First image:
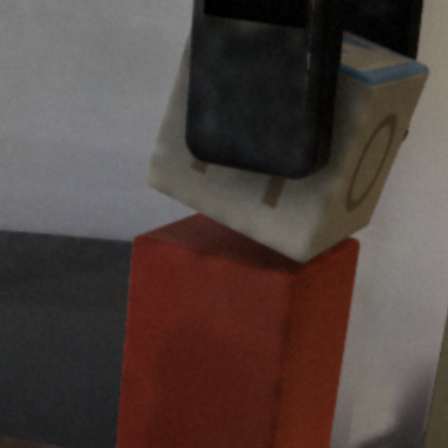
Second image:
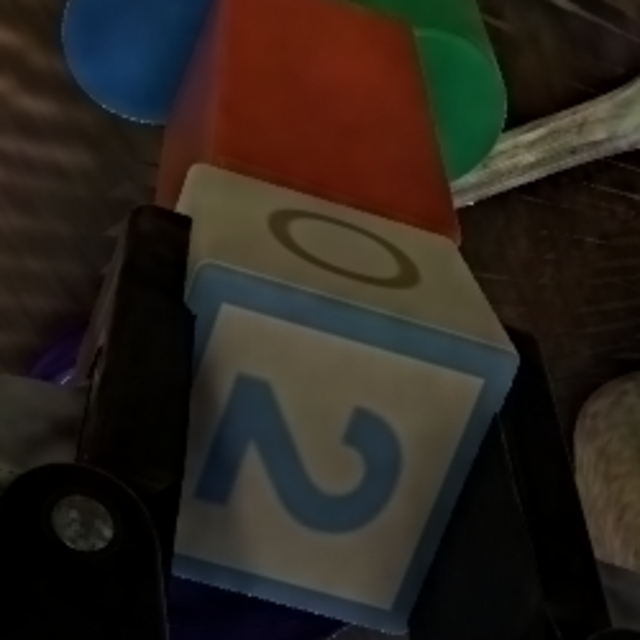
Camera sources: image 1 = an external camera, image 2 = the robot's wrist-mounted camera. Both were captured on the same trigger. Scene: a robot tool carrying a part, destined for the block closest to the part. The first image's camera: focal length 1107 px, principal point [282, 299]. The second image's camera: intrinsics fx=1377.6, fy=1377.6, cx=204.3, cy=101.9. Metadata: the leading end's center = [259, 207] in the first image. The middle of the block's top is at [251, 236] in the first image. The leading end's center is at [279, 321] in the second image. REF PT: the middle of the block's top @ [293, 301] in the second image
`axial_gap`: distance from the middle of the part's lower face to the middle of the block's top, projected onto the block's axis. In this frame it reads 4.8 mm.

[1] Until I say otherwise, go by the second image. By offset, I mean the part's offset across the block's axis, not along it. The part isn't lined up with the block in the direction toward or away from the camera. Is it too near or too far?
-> Too near
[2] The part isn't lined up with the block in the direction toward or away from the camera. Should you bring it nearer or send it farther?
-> Farther
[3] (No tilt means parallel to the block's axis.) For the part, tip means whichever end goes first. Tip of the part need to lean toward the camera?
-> Yes
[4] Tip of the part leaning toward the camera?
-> No
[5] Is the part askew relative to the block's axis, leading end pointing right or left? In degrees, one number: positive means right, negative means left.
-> -5
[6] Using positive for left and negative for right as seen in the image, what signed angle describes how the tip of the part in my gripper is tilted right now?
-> 5°
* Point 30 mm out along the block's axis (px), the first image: [272, 58]
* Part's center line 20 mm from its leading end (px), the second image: [297, 405]
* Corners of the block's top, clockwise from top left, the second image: [215, 155], [467, 238], [364, 433], [130, 361]
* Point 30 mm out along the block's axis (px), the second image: [298, 487]
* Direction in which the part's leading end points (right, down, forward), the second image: [-0.03, -0.26, 0.97]
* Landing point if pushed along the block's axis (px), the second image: [279, 296]
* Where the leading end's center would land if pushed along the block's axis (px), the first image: [256, 234]
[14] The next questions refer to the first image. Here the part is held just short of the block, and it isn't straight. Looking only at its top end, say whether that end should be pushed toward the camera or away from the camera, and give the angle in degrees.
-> Away from the camera, 5°
